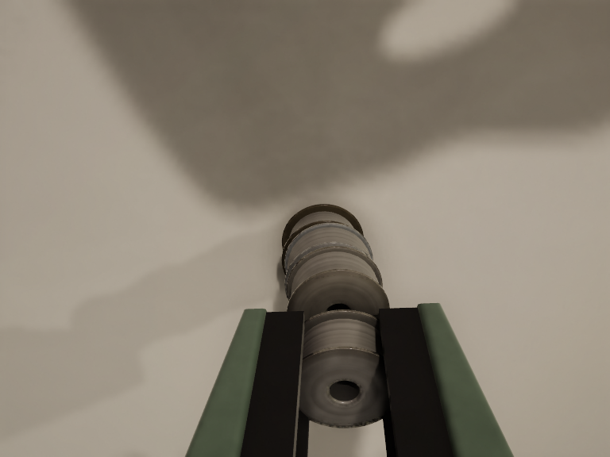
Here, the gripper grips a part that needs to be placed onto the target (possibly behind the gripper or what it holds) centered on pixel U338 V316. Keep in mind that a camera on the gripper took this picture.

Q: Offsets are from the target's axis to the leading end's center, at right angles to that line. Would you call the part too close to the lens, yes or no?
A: No
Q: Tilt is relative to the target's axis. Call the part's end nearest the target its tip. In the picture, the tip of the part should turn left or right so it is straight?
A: left
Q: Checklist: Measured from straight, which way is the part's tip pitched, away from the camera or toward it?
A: The tip is pitched 5.7° toward the camera.
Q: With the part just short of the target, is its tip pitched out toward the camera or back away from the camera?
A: Out toward the camera
